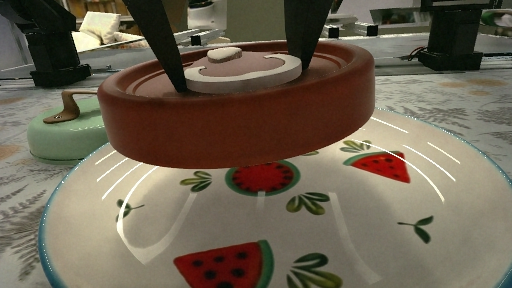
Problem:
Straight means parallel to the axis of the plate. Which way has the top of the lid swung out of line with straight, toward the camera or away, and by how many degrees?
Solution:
Toward the camera, 1.9°
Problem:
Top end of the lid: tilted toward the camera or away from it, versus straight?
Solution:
Toward
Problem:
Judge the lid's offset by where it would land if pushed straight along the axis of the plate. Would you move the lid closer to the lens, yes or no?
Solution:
No
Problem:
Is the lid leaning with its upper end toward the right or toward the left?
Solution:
Its upper end is leaning toward the left.
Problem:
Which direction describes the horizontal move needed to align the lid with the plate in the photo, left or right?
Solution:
Right
